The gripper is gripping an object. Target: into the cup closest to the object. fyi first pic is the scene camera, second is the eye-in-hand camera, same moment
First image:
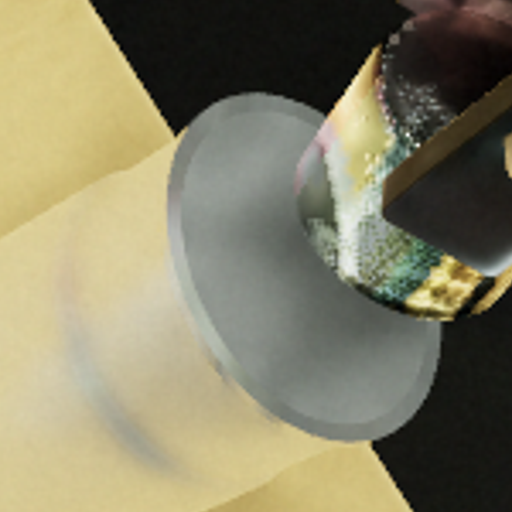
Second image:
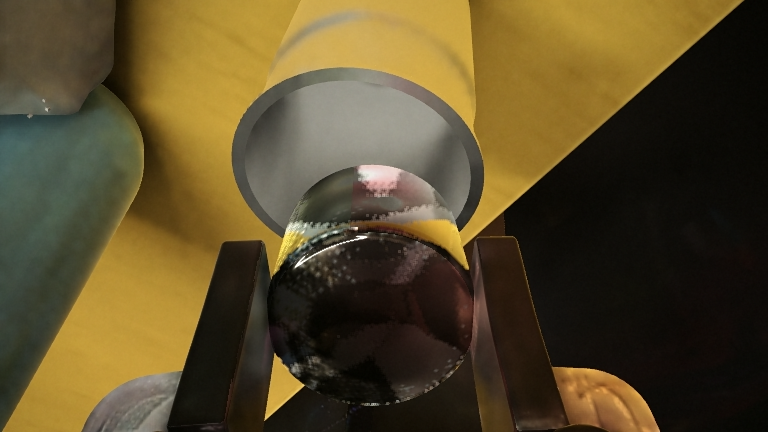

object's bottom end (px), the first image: (403, 222)
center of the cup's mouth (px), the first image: (304, 267)
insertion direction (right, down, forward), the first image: [-0.67, 0.35, 0.65]
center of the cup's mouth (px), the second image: (357, 178)
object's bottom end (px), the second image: (372, 245)
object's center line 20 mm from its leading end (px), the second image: (371, 291)
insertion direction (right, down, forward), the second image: [0.09, -0.69, 0.72]
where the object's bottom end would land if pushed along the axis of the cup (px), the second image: (378, 197)
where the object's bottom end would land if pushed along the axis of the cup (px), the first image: (334, 258)

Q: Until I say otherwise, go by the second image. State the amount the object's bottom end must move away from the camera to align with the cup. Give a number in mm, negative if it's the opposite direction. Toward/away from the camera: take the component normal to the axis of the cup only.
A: -4.8

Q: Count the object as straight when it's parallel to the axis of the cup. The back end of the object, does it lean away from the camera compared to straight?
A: No

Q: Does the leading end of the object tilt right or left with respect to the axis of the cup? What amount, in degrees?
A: 3 deg left

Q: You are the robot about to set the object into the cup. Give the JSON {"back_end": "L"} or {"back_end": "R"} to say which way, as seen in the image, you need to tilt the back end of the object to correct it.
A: {"back_end": "L"}

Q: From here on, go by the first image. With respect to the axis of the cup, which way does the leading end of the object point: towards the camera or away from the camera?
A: away

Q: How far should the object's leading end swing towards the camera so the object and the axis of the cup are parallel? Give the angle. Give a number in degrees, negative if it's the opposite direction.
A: 9
